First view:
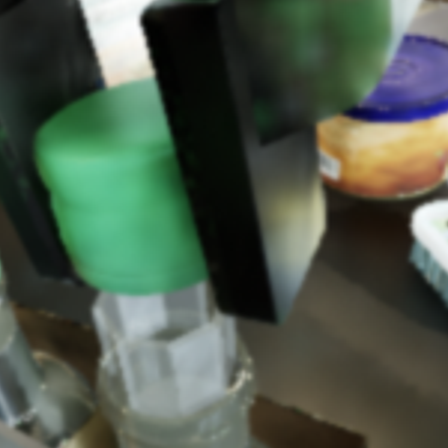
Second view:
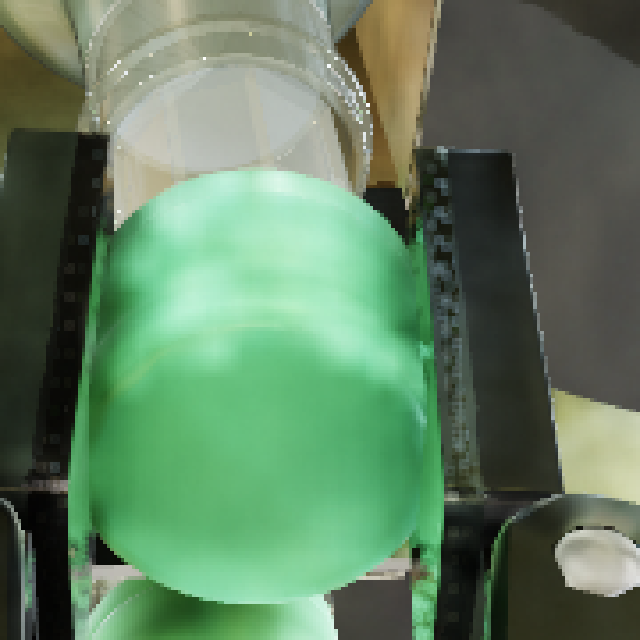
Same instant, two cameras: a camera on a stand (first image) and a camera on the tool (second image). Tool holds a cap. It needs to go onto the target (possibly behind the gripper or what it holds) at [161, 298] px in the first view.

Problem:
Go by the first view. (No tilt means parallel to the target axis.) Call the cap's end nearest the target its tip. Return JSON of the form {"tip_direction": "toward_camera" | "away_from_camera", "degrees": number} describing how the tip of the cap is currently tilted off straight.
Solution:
{"tip_direction": "toward_camera", "degrees": 4}
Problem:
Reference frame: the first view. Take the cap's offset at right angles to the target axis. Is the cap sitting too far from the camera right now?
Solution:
Yes
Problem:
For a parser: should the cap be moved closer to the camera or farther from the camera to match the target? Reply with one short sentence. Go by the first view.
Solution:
It should be moved closer to the camera.
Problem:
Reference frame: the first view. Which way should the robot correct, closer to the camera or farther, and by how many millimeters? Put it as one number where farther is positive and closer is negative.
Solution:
-2.4 mm
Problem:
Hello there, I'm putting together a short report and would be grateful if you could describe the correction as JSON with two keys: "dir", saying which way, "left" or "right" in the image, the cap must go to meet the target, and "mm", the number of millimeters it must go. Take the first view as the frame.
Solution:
{"dir": "left", "mm": 1.3}
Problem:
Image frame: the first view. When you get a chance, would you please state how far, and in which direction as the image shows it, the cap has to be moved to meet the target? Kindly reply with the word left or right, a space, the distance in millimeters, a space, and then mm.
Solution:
left 1.3 mm
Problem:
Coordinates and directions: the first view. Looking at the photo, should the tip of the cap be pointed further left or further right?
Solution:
It should be pointed further left.
